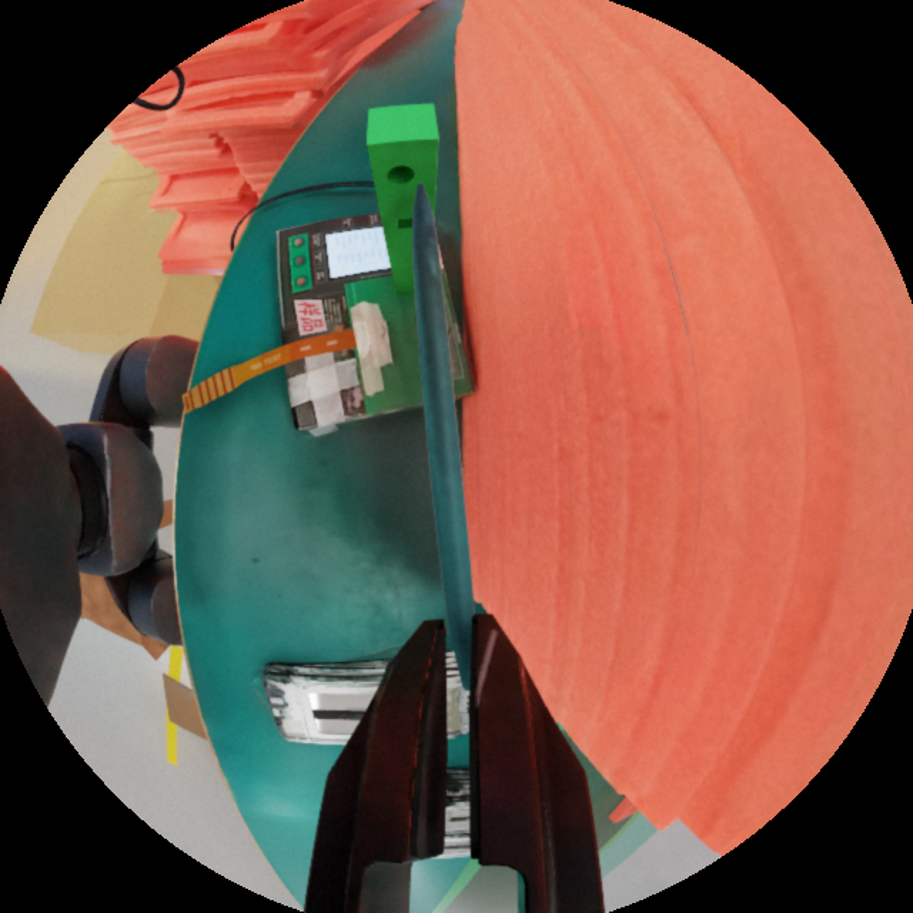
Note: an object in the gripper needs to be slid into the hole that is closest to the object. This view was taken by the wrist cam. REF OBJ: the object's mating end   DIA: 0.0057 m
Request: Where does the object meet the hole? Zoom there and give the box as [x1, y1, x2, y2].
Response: [330, 120, 490, 280]
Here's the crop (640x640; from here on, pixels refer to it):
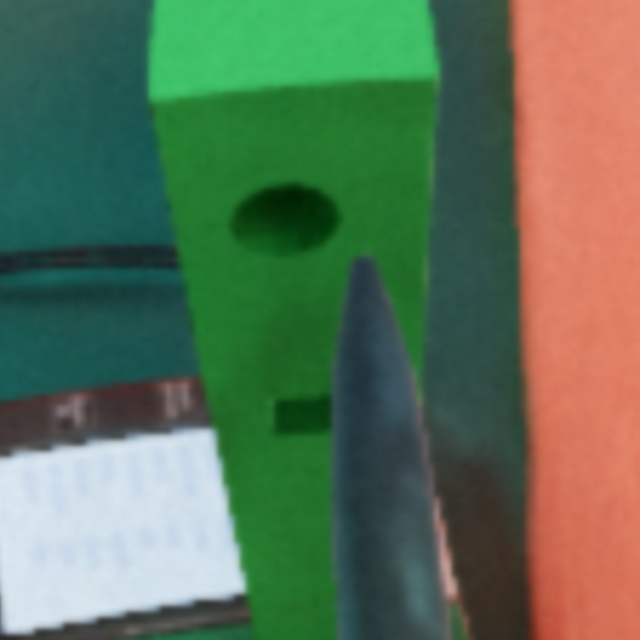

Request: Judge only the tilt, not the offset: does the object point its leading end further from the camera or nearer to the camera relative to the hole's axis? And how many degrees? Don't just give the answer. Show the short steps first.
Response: Leading end at [363, 262]
30 mm back along its center line: [388, 566]
If it were straight, that would be at [393, 585]
The difference has a component of 18.5 px nearer to the camera
At about 7.76 px/mm, that's 18.5 / 7.76 = 2.4 mm
Its tail end leans asin(2.4 / 30) = 5° that way, so its leading end points further from the camera
Final answer: Further, 5°

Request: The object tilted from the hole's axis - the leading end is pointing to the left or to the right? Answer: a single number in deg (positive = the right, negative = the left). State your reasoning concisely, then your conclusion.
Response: Leading end at [363, 262]
30 mm back along its center line: [388, 566]
If it were straight, that would be at [393, 585]
The difference has a component of 4.5 px to the left
At about 16.04 px/mm, that's 4.5 / 16.04 = 0.3 mm
Its tail end leans asin(0.3 / 30) = 1° that way, so its leading end points to the right
Final answer: 1

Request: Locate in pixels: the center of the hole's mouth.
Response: [285, 221]

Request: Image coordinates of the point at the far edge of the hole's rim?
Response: [288, 255]

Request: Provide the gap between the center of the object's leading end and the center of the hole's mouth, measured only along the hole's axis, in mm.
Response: 6.4 mm

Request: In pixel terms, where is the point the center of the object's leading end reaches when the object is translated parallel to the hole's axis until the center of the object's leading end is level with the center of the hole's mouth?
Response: [358, 208]
